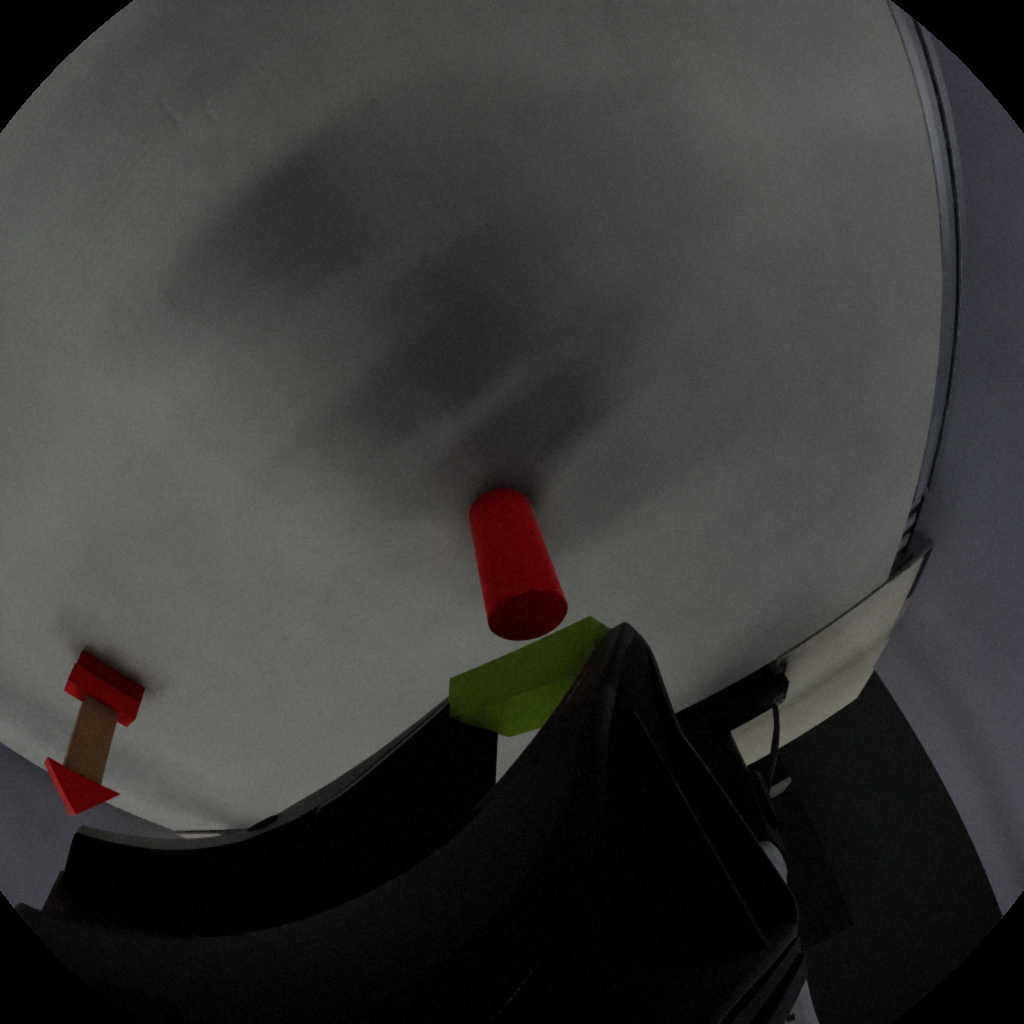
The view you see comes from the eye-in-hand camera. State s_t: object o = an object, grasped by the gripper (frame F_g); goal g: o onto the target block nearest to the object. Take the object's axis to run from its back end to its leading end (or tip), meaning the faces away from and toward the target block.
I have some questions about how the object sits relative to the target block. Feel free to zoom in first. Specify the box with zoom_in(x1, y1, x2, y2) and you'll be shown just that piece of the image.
zoom_in(370, 510, 710, 850)
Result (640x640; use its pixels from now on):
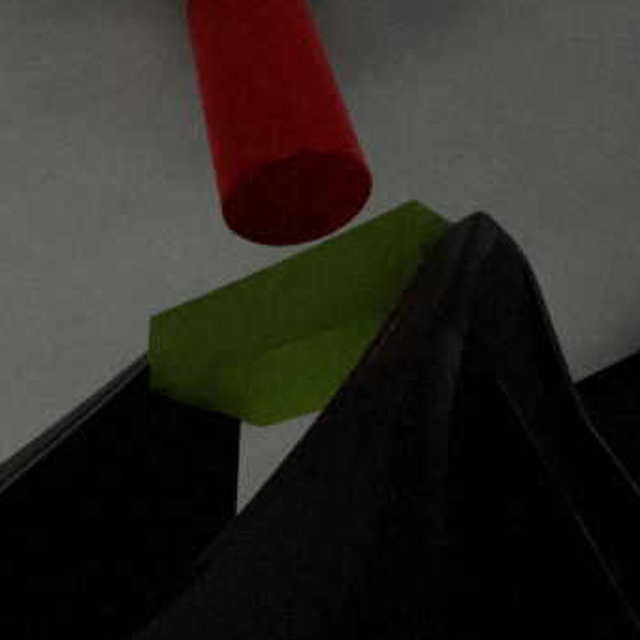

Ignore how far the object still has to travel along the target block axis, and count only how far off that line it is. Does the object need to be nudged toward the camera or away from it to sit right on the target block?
Toward it

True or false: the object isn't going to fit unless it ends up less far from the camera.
True

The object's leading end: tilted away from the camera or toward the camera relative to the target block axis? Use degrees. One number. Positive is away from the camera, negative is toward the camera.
-4
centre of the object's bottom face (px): (324, 293)
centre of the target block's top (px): (298, 202)
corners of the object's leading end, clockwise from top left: (148, 316), (414, 197), (512, 259), (260, 358)
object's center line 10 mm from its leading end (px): (328, 355)
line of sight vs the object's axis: 64 deg
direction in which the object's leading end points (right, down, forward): [-0.02, -0.70, 0.72]
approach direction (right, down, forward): [-0.19, -0.61, 0.77]
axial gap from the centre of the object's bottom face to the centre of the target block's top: 16.4 mm
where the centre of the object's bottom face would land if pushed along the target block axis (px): (301, 209)
